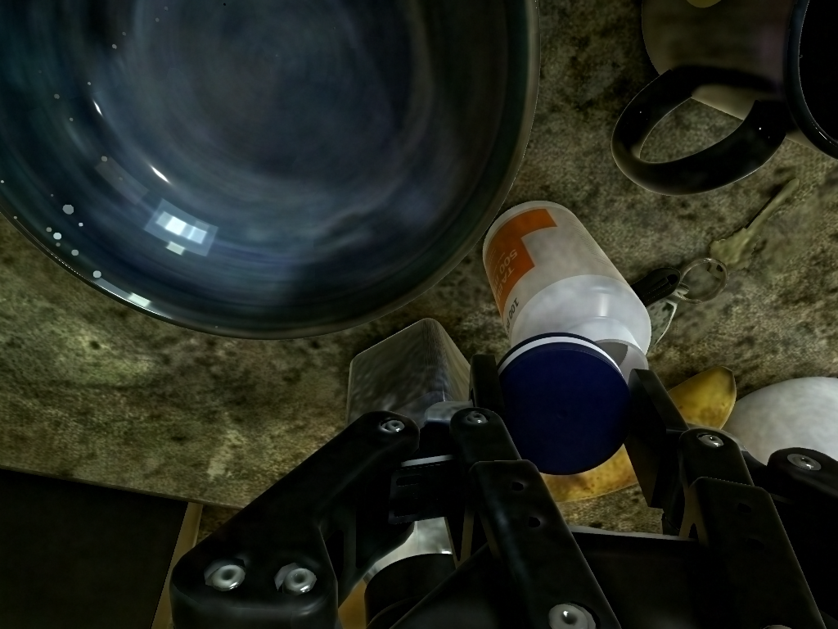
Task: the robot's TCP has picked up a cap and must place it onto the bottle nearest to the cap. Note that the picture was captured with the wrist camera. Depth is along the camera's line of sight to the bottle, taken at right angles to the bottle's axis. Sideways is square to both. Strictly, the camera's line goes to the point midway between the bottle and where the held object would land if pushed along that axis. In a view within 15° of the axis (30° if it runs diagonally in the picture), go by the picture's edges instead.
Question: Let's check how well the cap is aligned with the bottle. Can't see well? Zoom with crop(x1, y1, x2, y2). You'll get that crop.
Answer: crop(330, 150, 730, 550)
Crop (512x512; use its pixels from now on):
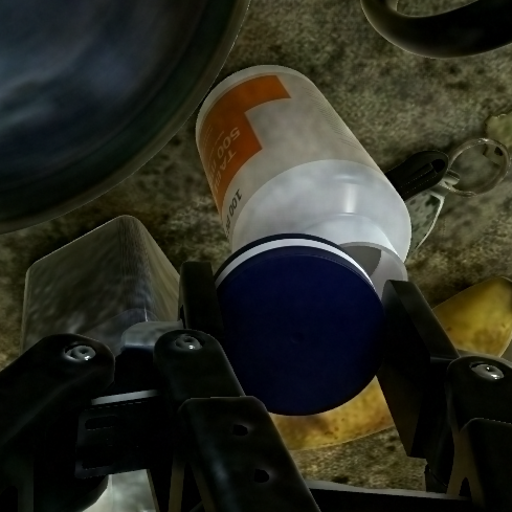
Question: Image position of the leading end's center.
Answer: (288, 313)
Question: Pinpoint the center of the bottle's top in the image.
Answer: (347, 291)
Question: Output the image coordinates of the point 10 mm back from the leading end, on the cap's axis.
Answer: (294, 331)
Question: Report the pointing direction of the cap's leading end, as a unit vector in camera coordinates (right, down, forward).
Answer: [0.10, -0.27, 0.96]
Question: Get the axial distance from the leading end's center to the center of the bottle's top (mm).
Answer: 15.7 mm
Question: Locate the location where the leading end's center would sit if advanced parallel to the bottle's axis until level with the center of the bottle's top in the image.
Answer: (273, 273)
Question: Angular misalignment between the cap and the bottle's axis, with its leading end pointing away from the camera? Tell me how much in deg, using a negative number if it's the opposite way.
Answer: 18
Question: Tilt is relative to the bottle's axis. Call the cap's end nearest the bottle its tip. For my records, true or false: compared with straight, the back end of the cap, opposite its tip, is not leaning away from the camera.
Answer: True
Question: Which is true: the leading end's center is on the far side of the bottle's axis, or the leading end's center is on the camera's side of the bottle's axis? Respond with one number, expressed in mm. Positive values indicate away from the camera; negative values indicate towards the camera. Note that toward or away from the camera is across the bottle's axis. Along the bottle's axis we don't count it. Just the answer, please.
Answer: -15.1
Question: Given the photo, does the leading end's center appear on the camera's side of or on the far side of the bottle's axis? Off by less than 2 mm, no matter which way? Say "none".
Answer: Camera's side
